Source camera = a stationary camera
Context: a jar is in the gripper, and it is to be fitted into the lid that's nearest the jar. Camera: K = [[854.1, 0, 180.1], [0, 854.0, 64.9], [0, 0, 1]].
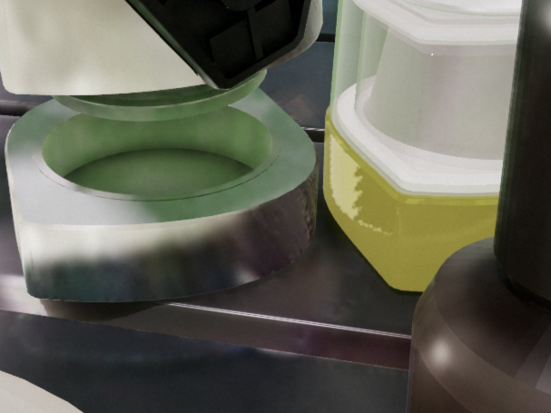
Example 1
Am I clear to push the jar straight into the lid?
Not yet. Swing the jar's upper end 5° farther from the camera, pivoting on its lower end. Then slide it straight in.
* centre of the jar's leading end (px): x=155, y=68
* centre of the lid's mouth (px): x=157, y=139
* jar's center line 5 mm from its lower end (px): x=153, y=39
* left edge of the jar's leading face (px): x=44, y=75
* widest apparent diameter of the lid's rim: 229 px
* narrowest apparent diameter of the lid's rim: 94 px
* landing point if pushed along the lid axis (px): x=158, y=139
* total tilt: 5°
